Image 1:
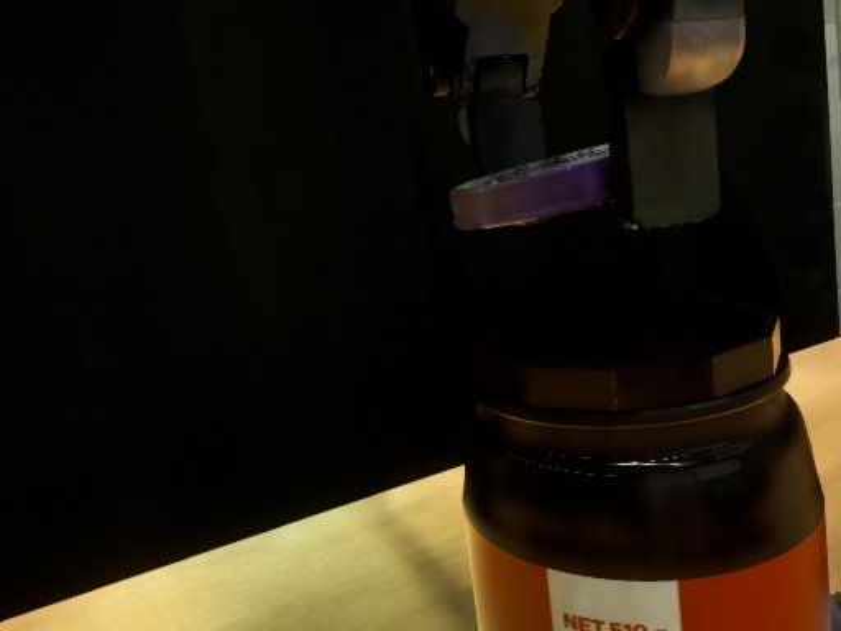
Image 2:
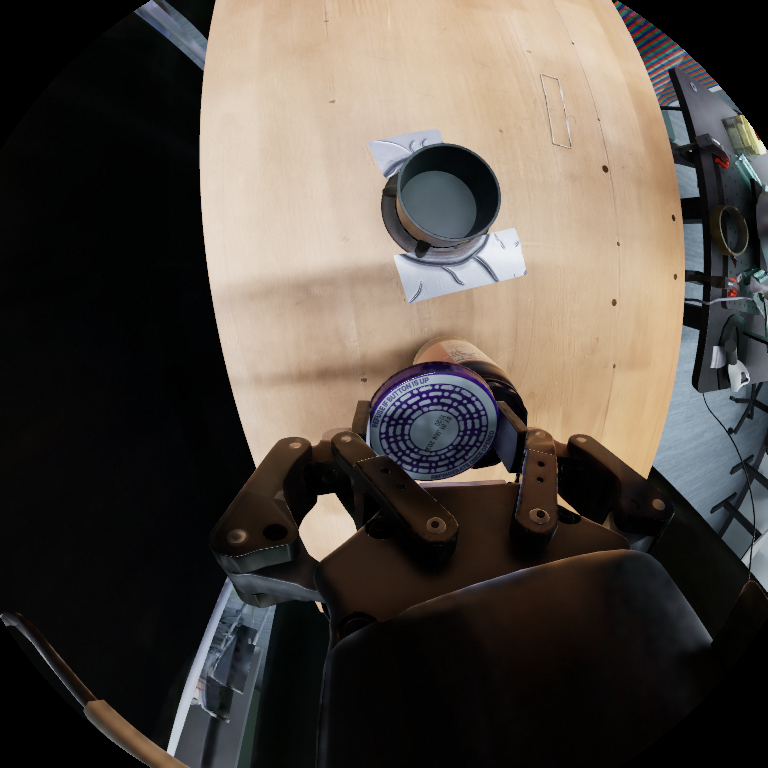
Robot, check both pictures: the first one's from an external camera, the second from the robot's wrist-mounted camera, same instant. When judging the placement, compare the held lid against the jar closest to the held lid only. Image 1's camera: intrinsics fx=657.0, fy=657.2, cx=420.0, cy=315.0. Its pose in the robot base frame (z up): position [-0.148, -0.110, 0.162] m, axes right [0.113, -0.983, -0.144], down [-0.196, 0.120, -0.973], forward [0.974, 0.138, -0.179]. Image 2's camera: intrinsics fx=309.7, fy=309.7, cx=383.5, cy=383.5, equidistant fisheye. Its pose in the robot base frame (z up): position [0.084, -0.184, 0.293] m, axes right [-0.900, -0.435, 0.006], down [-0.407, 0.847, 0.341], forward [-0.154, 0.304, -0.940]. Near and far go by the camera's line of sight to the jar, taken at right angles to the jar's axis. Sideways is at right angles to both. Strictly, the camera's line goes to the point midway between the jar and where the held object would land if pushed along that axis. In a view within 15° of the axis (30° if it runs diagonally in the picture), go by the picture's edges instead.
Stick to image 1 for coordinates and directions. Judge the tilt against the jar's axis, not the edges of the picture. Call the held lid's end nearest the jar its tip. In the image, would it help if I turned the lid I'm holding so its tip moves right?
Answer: No
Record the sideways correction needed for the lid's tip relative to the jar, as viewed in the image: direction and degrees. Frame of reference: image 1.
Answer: Left, 6°
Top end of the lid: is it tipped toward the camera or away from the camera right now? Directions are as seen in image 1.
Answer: toward
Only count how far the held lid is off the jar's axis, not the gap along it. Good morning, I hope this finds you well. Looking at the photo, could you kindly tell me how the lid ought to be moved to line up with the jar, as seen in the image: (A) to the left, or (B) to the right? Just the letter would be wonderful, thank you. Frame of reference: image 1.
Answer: B
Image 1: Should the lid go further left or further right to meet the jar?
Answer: right
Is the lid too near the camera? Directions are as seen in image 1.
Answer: No
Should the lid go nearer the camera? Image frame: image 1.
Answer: Yes
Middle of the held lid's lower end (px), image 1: (578, 195)
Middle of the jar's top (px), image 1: (614, 327)
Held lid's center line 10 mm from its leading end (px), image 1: (570, 157)
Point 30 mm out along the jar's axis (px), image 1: (600, 178)
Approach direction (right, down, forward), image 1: [0.14, 0.97, 0.18]
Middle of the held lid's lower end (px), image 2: (432, 422)
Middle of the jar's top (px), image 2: (485, 430)
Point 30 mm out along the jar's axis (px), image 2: (501, 456)
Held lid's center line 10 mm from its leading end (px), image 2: (435, 433)
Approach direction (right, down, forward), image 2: [-0.01, -0.34, 0.94]
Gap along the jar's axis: 26 mm
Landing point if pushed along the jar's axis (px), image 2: (425, 402)
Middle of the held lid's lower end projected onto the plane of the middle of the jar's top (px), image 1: (588, 291)
